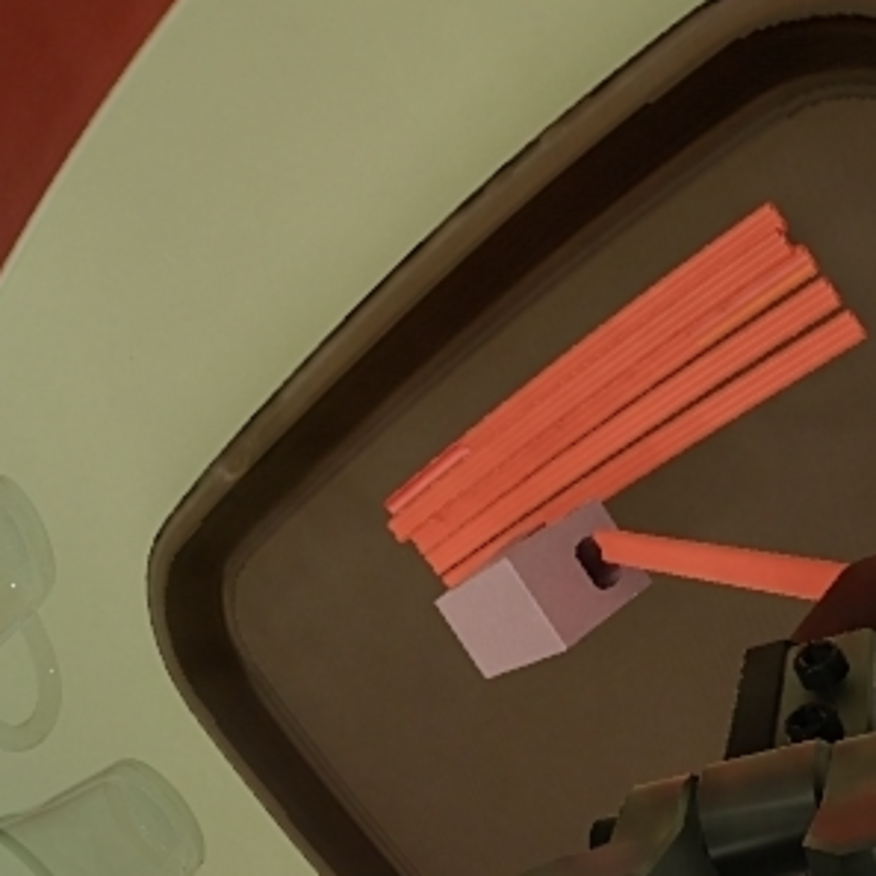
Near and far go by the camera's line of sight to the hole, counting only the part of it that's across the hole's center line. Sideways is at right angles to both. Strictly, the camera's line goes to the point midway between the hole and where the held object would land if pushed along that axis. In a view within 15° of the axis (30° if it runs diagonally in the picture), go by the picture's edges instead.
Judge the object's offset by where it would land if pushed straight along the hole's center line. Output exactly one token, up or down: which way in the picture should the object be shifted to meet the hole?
down
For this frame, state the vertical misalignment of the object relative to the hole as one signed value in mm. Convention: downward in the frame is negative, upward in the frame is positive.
+2.4 mm
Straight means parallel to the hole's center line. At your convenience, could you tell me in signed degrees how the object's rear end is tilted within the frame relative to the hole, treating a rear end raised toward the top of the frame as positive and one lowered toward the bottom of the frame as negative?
-19°
